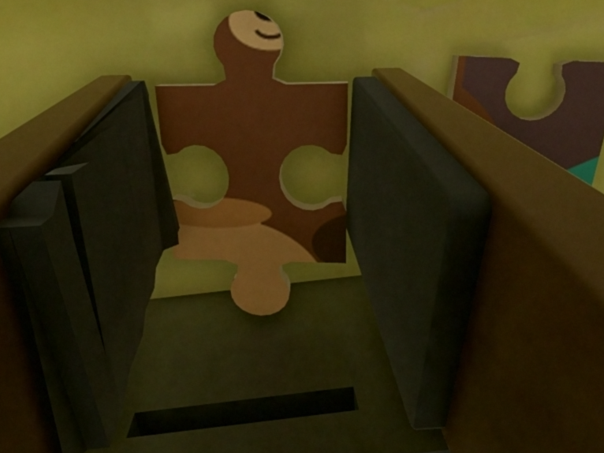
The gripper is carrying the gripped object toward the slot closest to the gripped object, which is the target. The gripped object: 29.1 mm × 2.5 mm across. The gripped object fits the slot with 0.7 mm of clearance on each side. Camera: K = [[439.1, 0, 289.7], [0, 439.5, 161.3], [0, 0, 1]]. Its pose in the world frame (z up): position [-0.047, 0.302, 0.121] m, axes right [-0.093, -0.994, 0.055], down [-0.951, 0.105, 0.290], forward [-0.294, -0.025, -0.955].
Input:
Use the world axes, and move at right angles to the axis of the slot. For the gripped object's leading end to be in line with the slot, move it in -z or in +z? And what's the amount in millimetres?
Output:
+z, 19 mm

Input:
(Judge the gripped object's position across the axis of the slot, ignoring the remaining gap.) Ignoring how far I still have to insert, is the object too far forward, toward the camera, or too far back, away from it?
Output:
It's too far back.

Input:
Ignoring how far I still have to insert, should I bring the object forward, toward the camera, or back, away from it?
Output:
I should bring it forward.

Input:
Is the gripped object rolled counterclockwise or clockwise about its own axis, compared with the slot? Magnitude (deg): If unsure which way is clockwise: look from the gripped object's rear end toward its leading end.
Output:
clockwise, 9°

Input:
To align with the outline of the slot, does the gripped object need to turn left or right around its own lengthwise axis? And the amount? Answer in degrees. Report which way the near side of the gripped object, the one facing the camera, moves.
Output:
right, 9°

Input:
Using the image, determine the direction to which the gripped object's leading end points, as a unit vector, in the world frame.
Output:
[-1.00, 0.07, 0.02]

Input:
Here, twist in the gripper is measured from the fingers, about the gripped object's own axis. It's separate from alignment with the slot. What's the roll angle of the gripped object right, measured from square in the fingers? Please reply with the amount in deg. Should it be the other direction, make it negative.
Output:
-9

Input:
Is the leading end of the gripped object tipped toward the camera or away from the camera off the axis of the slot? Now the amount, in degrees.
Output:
toward, 1°

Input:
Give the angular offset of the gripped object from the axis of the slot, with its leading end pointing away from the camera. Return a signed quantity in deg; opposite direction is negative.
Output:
-1

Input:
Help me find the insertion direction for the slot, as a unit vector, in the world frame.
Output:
[-1.00, 0.00, 0.00]
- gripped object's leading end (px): (262, 311)
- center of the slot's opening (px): (244, 411)
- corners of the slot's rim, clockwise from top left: (134, 412), (353, 386), (359, 409), (126, 438)
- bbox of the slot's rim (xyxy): [126, 386, 359, 438]
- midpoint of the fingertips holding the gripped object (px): (257, 159)
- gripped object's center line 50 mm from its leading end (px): (247, 10)
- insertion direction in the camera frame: [0.09, 0.95, 0.29]
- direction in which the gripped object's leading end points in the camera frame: [0.03, 0.96, 0.27]
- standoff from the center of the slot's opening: 2 mm
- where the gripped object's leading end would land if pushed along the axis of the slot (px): (263, 319)
